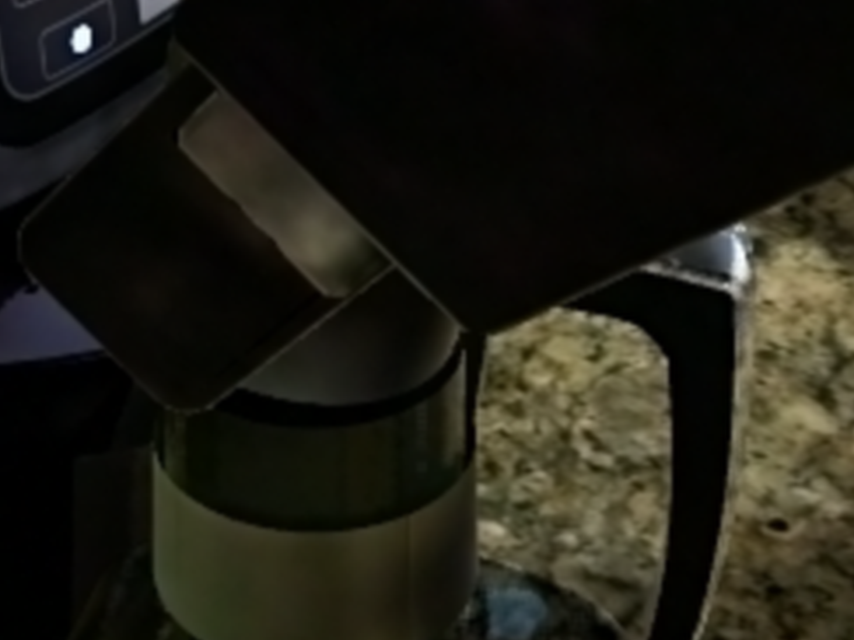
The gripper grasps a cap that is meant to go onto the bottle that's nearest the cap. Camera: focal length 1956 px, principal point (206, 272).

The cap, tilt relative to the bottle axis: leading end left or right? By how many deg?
left, 13°
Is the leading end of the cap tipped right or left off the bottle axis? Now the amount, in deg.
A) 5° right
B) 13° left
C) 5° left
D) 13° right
B
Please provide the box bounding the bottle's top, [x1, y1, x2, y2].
[164, 260, 462, 427]
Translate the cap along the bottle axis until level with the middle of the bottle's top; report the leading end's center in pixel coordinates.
(292, 338)
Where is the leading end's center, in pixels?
(291, 289)
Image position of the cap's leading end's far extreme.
(294, 193)
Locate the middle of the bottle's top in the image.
(312, 339)
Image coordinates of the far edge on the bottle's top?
(311, 259)
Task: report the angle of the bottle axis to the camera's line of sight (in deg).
56°
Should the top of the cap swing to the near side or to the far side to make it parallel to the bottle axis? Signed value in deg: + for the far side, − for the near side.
5
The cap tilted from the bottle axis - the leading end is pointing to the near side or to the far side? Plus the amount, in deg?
far side, 5°
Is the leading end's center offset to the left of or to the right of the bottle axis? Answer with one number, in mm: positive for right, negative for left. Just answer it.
-1.9
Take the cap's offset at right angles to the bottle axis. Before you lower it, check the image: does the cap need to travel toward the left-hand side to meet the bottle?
No
